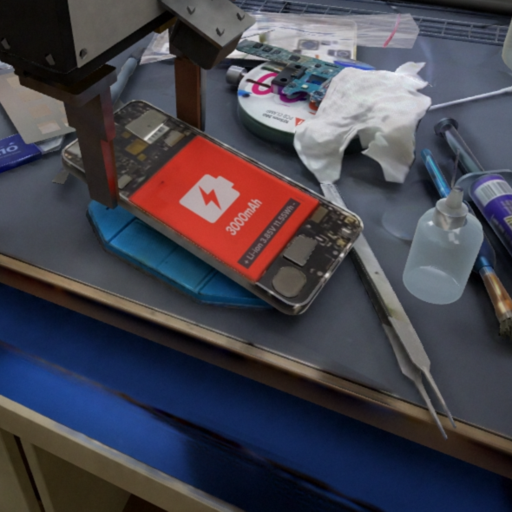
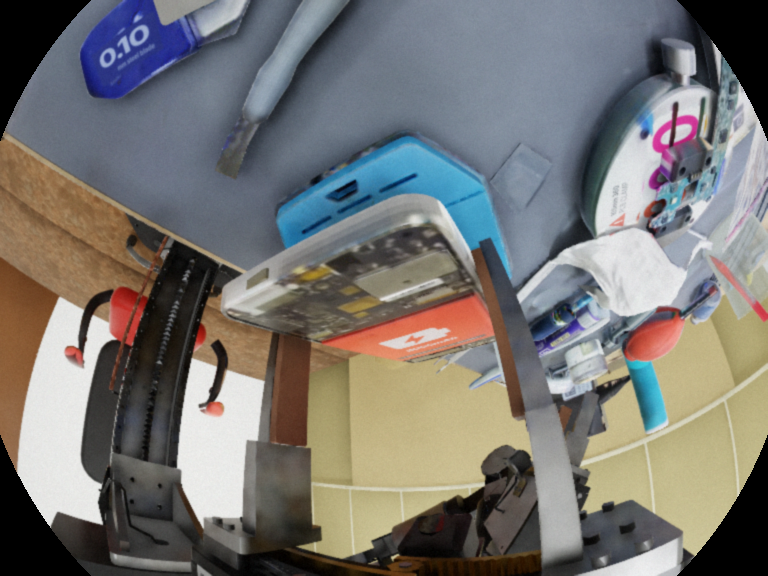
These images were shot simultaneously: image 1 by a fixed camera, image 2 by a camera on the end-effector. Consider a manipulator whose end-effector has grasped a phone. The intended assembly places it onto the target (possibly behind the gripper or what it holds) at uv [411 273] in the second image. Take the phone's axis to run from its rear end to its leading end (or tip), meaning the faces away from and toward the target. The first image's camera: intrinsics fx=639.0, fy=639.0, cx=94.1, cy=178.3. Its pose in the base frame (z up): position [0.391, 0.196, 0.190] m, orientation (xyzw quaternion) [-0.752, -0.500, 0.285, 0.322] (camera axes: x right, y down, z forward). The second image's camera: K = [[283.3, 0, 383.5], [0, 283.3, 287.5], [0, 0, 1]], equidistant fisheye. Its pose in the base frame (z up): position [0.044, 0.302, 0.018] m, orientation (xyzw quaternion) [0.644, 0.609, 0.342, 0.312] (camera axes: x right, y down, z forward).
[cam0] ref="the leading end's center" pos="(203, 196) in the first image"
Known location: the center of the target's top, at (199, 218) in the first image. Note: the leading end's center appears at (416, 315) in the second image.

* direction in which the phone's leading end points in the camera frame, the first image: [-0.02, 0.68, 0.73]

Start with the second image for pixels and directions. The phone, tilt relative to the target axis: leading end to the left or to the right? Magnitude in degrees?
left, 3°

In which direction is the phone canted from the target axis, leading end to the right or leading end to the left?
left
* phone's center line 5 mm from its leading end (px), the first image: (204, 190)

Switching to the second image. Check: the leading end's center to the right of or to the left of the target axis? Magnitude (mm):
left, 0.5 mm
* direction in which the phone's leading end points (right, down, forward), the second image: [-0.14, -0.90, 0.42]

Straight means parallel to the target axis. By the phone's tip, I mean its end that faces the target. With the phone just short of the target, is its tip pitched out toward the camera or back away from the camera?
Out toward the camera

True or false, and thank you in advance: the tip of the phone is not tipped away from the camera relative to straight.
True

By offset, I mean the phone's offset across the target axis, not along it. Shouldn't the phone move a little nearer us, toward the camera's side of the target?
Yes
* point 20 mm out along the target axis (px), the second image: (417, 310)
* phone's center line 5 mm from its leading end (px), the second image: (418, 326)
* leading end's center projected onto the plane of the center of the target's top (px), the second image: (411, 279)
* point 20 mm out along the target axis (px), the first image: (199, 192)
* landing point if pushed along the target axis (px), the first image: (203, 223)

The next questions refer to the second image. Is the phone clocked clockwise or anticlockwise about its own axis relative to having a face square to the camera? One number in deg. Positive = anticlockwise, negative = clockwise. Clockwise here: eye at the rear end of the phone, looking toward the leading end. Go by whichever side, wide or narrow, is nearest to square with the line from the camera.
20

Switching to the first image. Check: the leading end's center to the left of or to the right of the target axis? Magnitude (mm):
right, 2.2 mm

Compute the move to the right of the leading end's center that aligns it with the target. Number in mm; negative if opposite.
-2.2
